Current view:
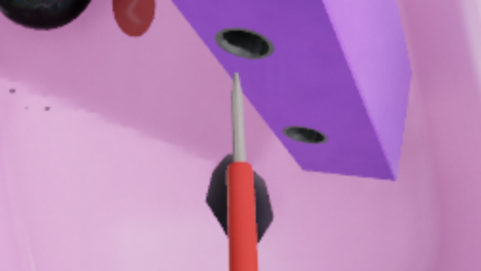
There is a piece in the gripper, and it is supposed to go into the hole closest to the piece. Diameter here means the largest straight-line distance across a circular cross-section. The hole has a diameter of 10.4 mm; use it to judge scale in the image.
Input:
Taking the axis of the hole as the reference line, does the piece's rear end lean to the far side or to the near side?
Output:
Near side
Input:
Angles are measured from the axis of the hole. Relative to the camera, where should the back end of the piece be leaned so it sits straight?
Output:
Away from the camera
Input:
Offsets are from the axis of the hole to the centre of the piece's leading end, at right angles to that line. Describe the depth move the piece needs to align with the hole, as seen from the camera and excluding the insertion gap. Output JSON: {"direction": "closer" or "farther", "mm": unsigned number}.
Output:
{"direction": "closer", "mm": 3}
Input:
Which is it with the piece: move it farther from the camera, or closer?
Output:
Move it closer to the camera, 3 mm.
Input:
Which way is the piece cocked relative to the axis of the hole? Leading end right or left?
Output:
Left
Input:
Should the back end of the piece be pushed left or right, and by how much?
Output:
Left, 13°
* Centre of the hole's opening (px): (244, 44)
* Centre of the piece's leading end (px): (236, 74)
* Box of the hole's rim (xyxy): [219, 30, 269, 56]
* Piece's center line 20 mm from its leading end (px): (239, 158)
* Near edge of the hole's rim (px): (247, 31)
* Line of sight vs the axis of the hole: 62°
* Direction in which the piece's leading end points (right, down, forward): [0.02, -0.82, 0.57]
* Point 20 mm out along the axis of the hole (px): (221, 135)
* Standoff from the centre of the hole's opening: 5 mm
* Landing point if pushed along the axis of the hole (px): (241, 50)
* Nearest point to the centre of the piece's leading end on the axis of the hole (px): (238, 67)
